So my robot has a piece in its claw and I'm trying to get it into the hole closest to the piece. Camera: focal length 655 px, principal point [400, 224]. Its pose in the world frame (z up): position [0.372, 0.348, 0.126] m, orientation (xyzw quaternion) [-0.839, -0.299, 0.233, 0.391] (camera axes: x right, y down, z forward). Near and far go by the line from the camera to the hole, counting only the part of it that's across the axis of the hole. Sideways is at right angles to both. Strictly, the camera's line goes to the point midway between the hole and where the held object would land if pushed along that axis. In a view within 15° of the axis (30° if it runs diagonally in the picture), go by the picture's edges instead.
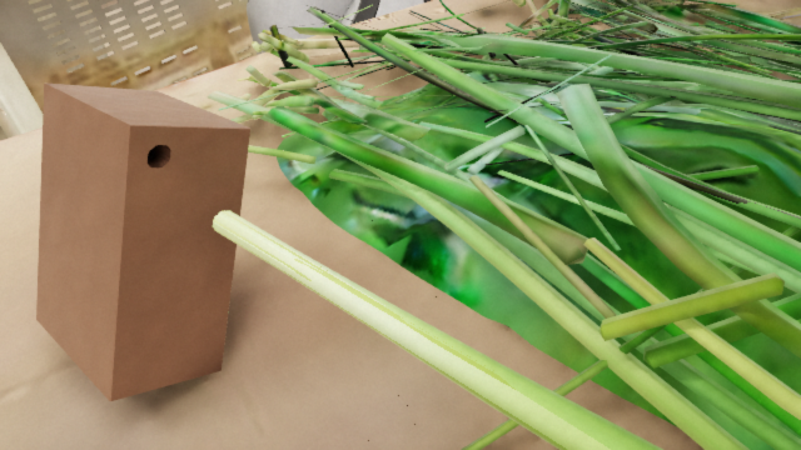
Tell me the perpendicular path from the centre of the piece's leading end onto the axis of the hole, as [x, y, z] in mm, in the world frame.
[0.0, 1.5, 7.2]
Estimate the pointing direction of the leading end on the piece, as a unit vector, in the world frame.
[-1.00, 0.02, -0.01]
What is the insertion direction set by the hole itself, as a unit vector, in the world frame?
[-1.00, 0.00, 0.00]
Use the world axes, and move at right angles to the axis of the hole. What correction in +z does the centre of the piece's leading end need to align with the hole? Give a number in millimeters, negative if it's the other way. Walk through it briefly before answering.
Move down in the image ≈ -5.3 mm, along [0.00, -0.83, -0.55]
Move away from the camera ≈ -5.2 mm, along [0.00, 0.55, -0.83]
z: -5.3 × -0.55 + -5.2 × -0.83 = 7.2 mm
=> 7.2
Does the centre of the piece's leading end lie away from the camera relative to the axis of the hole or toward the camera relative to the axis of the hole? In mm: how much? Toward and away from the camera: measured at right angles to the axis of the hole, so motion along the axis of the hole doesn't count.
5.2 mm away
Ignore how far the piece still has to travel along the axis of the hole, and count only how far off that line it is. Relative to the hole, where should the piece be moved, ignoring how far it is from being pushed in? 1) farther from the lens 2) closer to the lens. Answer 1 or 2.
2
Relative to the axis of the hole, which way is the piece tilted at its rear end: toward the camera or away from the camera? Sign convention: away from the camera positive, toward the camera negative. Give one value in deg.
-1
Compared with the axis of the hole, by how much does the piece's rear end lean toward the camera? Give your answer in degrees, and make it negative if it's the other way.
1
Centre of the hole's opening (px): [159, 156]
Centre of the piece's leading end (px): [220, 219]
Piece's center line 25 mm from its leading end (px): [294, 263]
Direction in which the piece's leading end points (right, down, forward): [-0.70, -0.32, 0.64]
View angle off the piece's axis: 36°
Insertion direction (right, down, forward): [-0.71, -0.32, 0.62]
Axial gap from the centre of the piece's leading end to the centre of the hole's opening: 22.3 mm
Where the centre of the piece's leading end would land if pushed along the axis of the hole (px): [165, 187]
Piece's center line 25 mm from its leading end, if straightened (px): [296, 263]
